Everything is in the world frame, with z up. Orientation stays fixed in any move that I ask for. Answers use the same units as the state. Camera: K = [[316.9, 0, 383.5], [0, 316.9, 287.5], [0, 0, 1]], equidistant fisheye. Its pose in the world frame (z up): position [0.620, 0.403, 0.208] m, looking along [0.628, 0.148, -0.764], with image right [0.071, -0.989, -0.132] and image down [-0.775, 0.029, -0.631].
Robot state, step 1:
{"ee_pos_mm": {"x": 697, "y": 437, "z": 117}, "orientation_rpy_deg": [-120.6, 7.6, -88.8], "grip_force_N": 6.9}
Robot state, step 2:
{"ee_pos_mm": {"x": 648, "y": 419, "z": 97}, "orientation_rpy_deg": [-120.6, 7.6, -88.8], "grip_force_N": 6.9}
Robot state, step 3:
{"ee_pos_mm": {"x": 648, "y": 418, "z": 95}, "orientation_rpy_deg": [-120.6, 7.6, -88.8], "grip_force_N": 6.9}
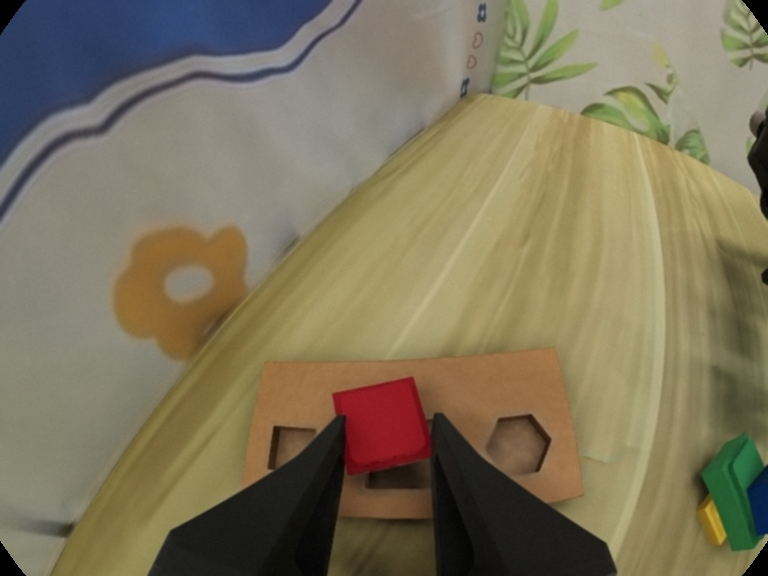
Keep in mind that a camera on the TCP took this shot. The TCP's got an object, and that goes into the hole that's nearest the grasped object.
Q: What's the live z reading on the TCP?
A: 95
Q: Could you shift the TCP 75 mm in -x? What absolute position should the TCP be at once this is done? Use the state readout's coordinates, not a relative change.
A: {"x": 573, "y": 418, "z": 95}
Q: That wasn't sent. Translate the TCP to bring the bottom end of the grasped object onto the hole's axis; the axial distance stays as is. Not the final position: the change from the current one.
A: {"x": -6, "y": -6, "z": 0}
